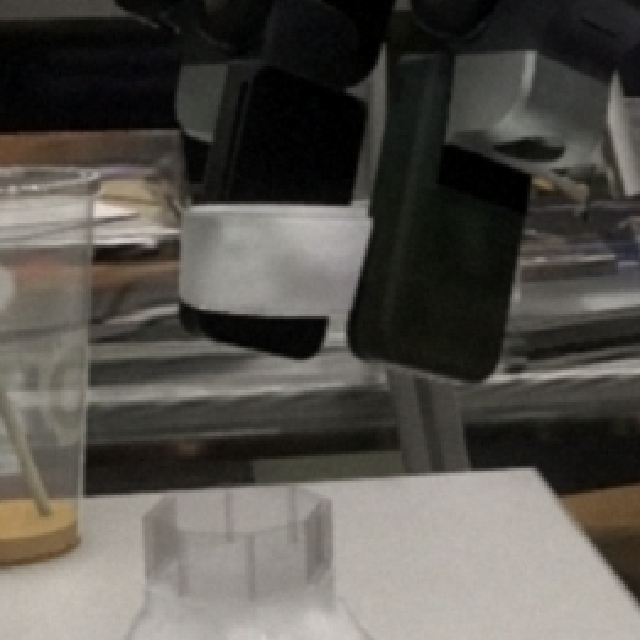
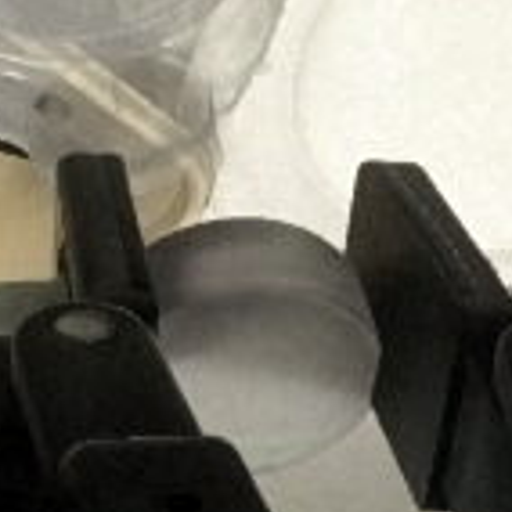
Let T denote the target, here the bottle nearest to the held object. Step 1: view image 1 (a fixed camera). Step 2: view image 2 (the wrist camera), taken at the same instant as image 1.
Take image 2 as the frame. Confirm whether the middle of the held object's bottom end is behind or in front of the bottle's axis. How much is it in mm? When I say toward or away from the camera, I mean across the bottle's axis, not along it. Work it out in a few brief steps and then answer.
Image 2: leading end at (227, 313), bottle at (126, 177)
Image 1: leading end at (297, 304), bottle at (237, 507)
Let g be the gap along the axis, d the offset away from image 2's camera, and s the offset to the right in image 2
s ≈ 8.8 mm
In image 2 it looks 17.0 mm out along the axis: 0.7 g + 0.71 d - 0.02 s = 17.0
In image 1 it looks 24.7 mm out along the axis: 0.96 g - 0.23 d - 0.17 s = 24.7
Solving: g = 26.8 mm, d = -2.2 mm
=> 2.2 mm in front
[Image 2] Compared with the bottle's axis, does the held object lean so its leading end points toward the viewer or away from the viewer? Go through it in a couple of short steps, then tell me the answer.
Leading end at (227, 313)
10 mm back along its center line: (242, 377)
If it were straight, that would be at (242, 383)
The difference has a component of 5.7 px toward the viewer
At about 5.64 px/mm, that's 5.7 / 5.64 = 1.0 mm
Its tail end leans asin(1.0 / 10) = 6° that way, so its leading end points away from the viewer
=> Away
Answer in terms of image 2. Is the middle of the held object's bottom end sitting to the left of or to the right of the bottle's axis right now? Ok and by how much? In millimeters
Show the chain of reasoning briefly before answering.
Leading end at (227, 313), bottle at (126, 177)
Gap along the axis ≈ 26.8 mm
Pushed straight on, it lands at (193, 151)
Its miss has a component of 70.3 px to the right
Scale that way ≈ 8.04 px/mm
Offset = 70.3 / 8.04 = 8.7 mm
=> 8.7 mm right
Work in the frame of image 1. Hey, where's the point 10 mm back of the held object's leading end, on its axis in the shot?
(299, 225)
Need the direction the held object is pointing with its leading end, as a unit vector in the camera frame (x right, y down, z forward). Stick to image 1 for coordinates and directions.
[-0.03, 1.00, 0.03]
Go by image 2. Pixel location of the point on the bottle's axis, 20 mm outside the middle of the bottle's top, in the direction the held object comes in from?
(146, 295)
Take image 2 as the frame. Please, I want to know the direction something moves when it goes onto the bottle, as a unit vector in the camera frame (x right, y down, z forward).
[-0.01, -0.71, 0.70]
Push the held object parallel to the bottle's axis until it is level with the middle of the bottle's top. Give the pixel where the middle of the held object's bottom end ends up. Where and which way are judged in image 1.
(304, 511)
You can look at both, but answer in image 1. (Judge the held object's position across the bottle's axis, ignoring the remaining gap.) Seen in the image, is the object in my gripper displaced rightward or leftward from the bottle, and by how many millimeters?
Rightward, 8.6 mm
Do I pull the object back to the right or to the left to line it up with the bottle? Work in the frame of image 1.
left
